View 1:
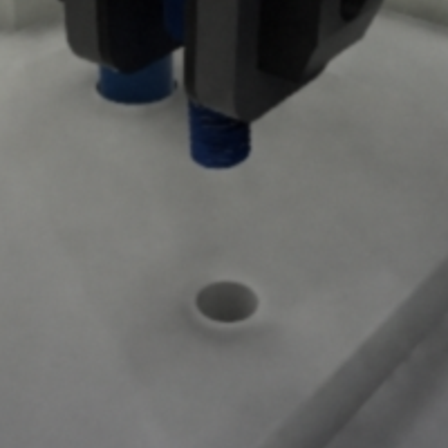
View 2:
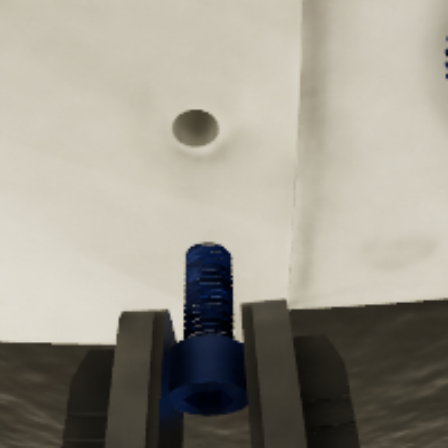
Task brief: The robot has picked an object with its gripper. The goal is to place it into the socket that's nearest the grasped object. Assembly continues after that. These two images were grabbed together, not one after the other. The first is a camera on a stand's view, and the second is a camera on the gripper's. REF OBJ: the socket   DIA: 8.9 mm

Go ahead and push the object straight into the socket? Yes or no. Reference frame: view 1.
No. Swing the object's tail end 2° right and 3° to the far side, pivoting on its leading end. Shift the object 1.2 mm right and 5.4 mm to the far side. Then slide it straight in.
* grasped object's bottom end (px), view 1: [220, 153]
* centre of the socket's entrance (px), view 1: [227, 300]
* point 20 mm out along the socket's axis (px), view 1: [229, 187]
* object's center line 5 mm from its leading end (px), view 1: [219, 120]
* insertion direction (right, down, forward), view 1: [0.00, 0.87, 0.49]
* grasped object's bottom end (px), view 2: [208, 255]
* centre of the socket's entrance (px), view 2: [195, 129]
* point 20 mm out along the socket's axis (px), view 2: [193, 198]
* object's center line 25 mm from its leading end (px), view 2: [209, 391]
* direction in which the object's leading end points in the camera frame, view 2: [0.00, -0.68, 0.73]
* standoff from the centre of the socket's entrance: 28.9 mm
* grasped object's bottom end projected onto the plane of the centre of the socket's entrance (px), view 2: [208, 148]
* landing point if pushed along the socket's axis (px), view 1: [218, 324]
